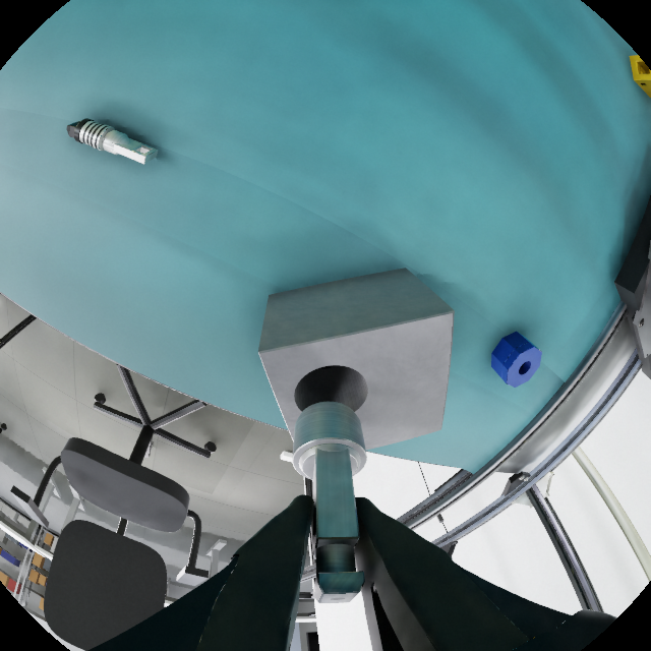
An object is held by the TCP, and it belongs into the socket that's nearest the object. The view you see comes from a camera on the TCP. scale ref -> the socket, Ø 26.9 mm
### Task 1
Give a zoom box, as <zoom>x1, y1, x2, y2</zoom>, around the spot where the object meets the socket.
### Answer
<zoom>160, 281, 530, 651</zoom>
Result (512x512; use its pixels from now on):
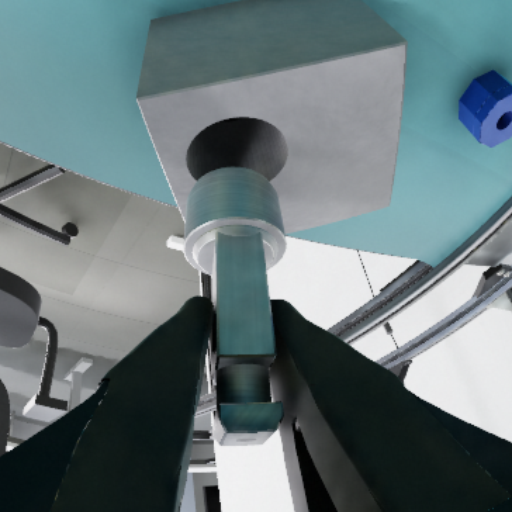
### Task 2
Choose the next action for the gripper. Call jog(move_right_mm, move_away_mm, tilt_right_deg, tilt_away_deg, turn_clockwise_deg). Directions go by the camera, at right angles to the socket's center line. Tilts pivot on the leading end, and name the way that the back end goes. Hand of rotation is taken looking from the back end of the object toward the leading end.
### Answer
jog(2.9, -0.2, 4, 4, 0)
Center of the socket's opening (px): x=237, y=158
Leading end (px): x=232, y=197
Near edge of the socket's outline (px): x=231, y=117
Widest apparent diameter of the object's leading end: 86 px
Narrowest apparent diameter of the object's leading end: 60 px
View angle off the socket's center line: 43 degrees
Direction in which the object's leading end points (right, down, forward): [-0.03, -0.42, 0.91]
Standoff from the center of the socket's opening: 13.0 mm
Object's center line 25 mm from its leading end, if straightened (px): x=246, y=287
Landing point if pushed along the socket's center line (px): x=226, y=160
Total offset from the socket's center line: 2.9 mm
